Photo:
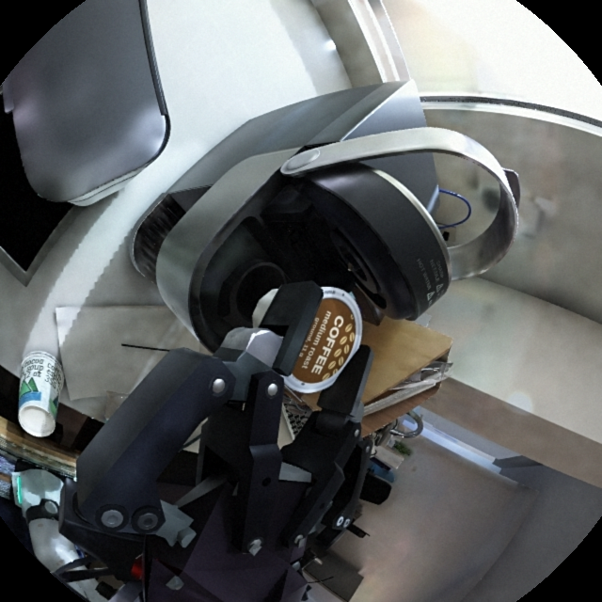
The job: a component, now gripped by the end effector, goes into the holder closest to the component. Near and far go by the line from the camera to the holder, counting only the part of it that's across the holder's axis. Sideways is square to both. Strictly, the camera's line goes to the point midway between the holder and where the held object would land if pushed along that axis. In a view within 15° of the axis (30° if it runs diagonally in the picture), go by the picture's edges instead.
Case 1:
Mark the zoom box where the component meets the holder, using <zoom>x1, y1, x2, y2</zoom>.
<zoom>160, 220, 380, 440</zoom>
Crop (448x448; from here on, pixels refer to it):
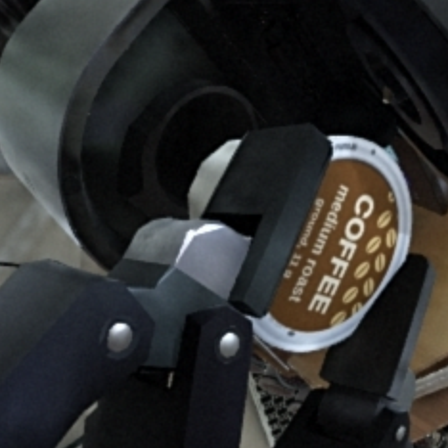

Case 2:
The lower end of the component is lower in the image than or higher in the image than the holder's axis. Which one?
Lower

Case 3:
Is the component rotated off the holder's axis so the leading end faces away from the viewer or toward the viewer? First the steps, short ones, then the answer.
Leading end at (243, 199)
30 mm back along its center line: (298, 230)
If it were straight, that would be at (317, 239)
The difference has a component of 17.6 px toward the viewer
At about 2.26 px/mm, that's 17.6 / 2.26 = 7.8 mm
Its rear end leans asin(7.8 / 30) = 15° that way, so its leading end points away from the viewer
So: Away

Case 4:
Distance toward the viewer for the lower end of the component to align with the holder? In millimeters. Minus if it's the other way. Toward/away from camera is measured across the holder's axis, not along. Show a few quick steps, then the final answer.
Leading end at (243, 199), holder at (207, 152)
Gap along the axis ≈ 41.0 mm
Pushed straight in, it lands at (169, 158)
Its miss has a component of 31.2 px toward the viewer
Scale that way ≈ 2.13 px/mm
Offset = 31.2 / 2.13 = 14.6 mm
So: -14.6

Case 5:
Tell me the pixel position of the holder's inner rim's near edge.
(163, 128)

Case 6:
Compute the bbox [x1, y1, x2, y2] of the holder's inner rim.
[155, 92, 254, 208]

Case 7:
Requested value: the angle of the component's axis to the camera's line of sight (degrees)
32°

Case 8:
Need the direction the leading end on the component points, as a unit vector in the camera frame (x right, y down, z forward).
[-0.53, -0.20, 0.82]

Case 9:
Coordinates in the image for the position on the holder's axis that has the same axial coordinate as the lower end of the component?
(283, 189)

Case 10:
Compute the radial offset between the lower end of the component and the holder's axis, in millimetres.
16.8 mm
